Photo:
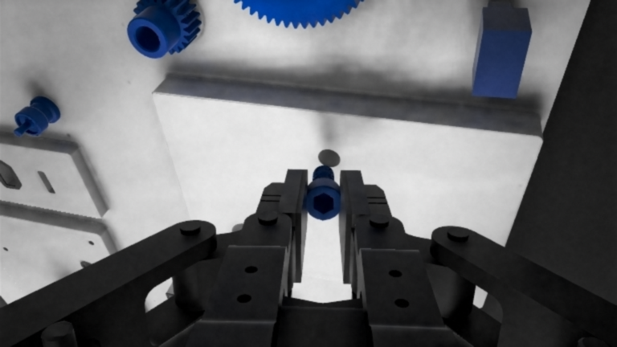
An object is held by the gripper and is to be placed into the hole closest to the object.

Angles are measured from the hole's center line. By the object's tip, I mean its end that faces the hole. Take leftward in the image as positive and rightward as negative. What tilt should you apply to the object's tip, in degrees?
-7°
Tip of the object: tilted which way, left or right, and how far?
7° to the left
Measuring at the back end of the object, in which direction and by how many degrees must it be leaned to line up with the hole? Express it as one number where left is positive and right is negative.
+7°
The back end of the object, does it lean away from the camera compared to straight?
No
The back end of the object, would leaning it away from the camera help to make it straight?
Yes
